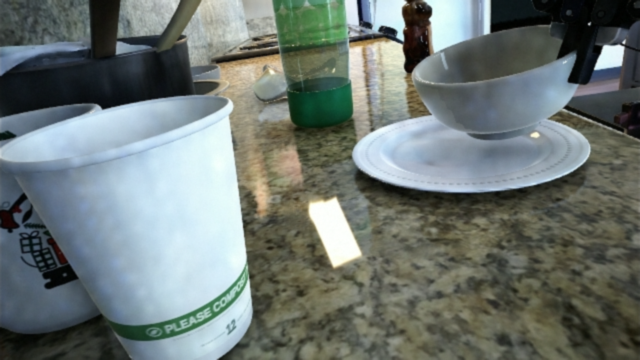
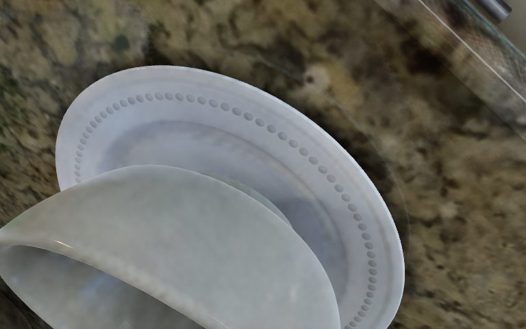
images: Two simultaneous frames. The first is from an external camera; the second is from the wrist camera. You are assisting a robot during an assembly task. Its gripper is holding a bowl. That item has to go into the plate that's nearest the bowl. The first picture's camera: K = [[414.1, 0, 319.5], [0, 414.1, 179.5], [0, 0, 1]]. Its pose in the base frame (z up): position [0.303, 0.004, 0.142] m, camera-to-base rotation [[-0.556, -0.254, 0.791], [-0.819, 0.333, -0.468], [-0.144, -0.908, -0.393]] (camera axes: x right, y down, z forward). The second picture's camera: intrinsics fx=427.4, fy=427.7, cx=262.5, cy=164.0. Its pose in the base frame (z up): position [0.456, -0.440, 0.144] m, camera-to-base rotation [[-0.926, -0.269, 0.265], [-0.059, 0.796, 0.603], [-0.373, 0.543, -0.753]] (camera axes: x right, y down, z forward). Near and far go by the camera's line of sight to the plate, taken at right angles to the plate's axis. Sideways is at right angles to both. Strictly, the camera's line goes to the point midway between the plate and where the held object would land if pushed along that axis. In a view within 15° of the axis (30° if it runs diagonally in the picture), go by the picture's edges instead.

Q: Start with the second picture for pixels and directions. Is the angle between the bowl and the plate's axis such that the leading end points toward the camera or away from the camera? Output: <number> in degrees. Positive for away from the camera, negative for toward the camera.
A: -10
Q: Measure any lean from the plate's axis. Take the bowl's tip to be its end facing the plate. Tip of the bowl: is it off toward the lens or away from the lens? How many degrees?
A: Toward the lens, 10°
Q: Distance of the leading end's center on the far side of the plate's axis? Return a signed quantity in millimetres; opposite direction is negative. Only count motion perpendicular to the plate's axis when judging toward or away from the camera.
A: -32.9
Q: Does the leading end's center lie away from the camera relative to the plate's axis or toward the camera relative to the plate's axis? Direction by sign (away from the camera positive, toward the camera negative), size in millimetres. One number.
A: -32.9
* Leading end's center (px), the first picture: (501, 124)
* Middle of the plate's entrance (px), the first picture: (466, 143)
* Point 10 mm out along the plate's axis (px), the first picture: (466, 132)
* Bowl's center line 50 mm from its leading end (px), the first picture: (495, 68)
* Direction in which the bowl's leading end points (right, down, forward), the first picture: [0.30, 0.85, 0.44]
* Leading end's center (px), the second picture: (233, 223)
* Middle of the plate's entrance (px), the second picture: (217, 243)
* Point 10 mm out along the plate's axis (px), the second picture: (208, 257)
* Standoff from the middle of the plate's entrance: 11.0 mm
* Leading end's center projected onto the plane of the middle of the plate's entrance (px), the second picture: (243, 207)
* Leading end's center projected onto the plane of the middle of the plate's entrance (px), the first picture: (501, 136)
